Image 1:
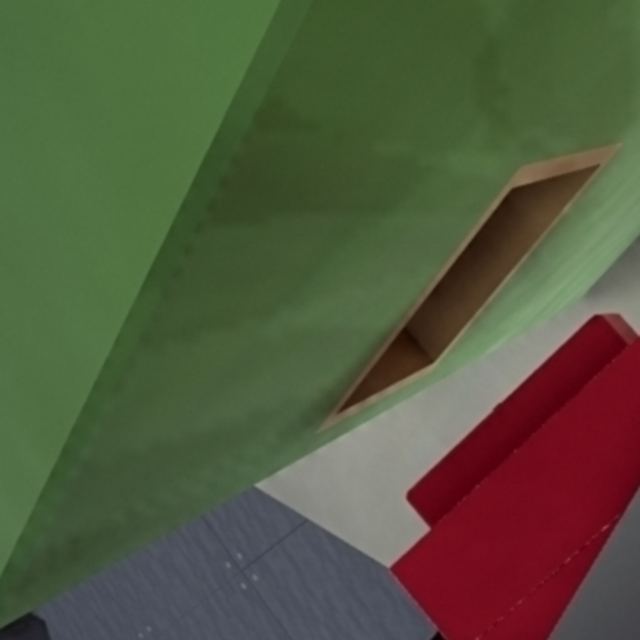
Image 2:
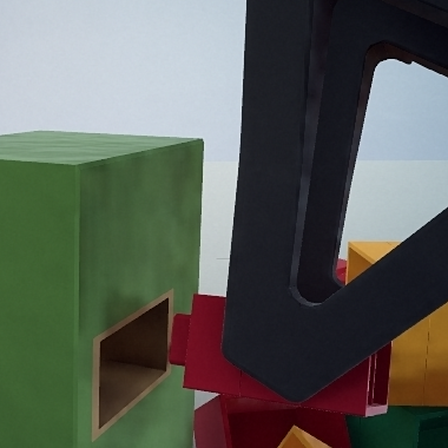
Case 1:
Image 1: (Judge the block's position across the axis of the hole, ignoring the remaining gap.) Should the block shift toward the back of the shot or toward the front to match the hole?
Toward the back
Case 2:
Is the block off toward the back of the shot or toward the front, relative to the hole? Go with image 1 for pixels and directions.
Toward the front
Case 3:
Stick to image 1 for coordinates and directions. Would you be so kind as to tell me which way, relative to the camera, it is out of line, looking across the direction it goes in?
Toward the camera
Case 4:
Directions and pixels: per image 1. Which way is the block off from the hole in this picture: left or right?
left
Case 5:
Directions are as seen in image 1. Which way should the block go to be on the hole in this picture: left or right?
right
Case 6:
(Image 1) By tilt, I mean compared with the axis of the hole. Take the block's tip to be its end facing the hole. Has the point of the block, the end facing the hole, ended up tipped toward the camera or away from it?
Away from it
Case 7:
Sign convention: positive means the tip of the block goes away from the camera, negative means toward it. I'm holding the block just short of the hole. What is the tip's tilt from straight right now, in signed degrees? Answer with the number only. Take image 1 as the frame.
2
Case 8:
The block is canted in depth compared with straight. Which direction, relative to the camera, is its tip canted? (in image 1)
Away from the camera
